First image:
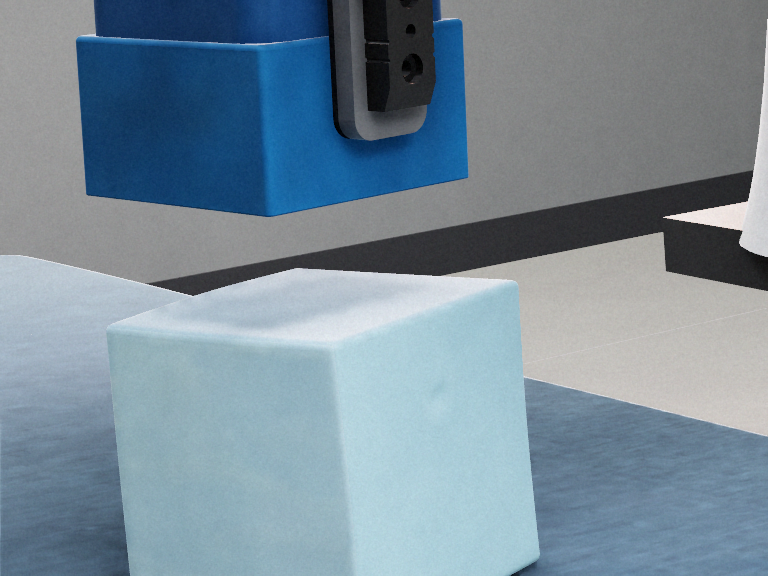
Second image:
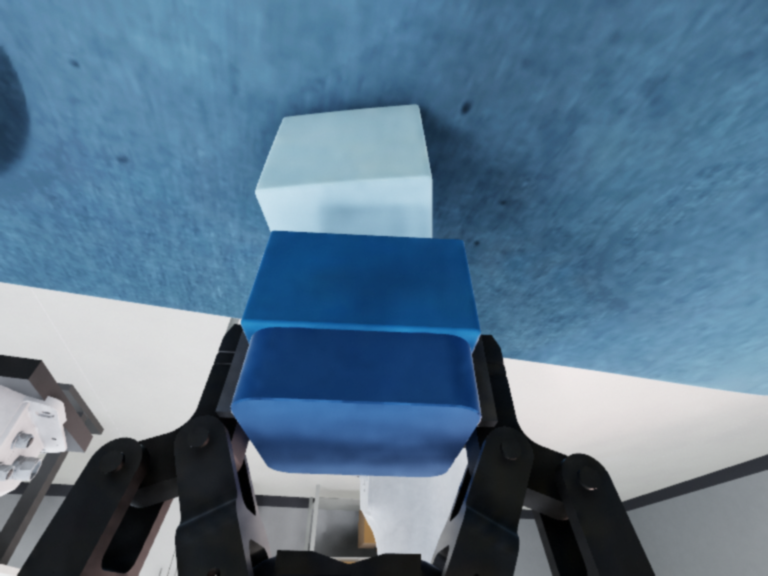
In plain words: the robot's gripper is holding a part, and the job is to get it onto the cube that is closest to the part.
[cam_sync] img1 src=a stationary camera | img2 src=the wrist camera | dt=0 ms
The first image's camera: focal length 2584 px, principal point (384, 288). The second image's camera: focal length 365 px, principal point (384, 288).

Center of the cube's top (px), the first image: (311, 298)
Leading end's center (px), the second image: (366, 296)
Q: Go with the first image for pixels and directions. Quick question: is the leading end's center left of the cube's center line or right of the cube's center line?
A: Left
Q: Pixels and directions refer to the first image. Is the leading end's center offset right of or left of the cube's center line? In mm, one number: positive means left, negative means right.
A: 5.3
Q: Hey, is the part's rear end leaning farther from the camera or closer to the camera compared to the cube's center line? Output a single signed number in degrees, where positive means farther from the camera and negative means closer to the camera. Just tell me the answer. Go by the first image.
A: 0
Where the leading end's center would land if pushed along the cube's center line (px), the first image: (287, 299)
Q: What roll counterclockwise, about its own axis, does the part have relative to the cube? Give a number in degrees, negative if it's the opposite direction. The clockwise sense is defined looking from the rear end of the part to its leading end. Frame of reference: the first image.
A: -8
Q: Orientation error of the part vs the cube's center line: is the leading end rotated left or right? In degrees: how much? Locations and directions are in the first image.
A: Left, 2°
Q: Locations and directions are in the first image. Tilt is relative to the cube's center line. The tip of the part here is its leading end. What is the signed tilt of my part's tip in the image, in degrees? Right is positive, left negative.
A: -2°
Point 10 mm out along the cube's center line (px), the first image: (307, 255)
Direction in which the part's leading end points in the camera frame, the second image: [0.02, -0.75, 0.66]
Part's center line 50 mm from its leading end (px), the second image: (358, 427)
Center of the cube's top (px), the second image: (356, 255)
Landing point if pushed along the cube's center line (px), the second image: (367, 251)
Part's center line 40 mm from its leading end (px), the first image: (267, 9)
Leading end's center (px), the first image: (277, 186)
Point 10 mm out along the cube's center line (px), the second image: (355, 271)
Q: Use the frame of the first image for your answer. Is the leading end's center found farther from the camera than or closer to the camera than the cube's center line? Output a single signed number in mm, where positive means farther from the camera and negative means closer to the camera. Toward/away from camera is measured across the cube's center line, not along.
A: 1.8
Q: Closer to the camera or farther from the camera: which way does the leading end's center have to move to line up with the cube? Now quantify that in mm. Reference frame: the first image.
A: Closer, 1.8 mm
